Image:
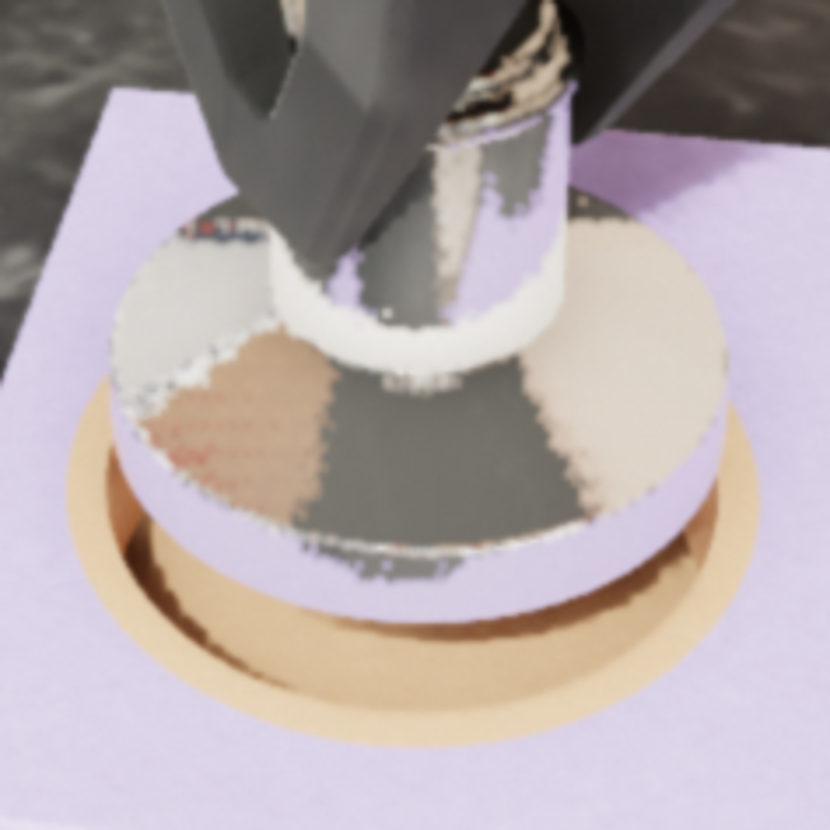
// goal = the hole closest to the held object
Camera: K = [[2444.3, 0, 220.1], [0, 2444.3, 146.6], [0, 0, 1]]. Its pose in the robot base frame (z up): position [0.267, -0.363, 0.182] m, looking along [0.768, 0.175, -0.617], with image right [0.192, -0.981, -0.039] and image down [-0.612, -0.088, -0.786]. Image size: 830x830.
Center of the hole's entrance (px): (409, 469)
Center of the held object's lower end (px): (415, 401)
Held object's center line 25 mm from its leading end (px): (417, 184)
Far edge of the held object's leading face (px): (417, 219)
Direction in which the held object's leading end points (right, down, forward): [0.04, 0.82, 0.57]
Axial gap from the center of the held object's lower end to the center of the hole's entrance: 7.4 mm
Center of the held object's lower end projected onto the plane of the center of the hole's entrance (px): (414, 458)
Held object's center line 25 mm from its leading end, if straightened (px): (418, 193)
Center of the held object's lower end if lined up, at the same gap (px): (410, 412)

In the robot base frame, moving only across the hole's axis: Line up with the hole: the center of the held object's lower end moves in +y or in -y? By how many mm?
+y, 0.3 mm

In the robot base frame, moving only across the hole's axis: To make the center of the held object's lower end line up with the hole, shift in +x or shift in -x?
-x

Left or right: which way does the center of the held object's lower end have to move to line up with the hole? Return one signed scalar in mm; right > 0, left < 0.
-0.5

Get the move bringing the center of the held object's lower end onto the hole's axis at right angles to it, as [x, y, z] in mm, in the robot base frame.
[-1.5, 0.3, 0.0]

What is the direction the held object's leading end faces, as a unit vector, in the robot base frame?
[-0.05, -0.01, -1.00]

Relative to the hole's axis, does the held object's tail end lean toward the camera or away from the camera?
Away

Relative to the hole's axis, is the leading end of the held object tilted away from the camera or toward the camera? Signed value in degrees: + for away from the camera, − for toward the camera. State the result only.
-3

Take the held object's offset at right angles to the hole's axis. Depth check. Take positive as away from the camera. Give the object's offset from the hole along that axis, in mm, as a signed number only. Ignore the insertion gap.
+1.5

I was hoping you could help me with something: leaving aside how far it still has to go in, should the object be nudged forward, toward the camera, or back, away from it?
forward

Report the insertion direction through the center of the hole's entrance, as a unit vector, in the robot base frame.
[0.00, 0.00, -1.00]
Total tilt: 3°
